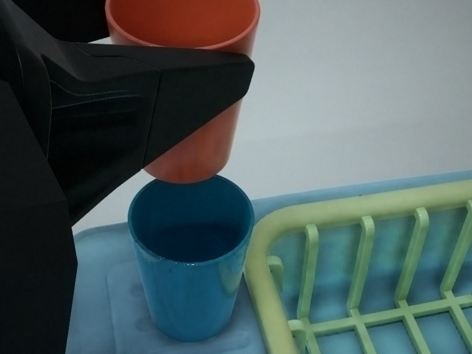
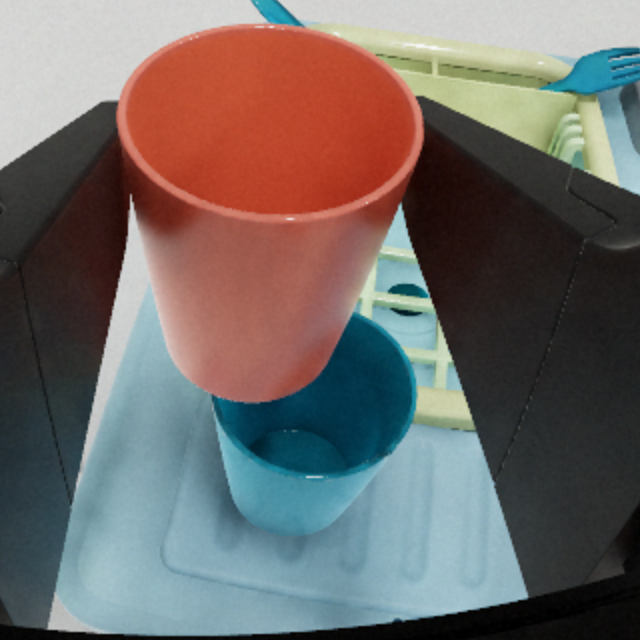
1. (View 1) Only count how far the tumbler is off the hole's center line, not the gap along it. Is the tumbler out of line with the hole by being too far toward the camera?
No

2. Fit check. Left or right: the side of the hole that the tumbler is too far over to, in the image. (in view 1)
Left
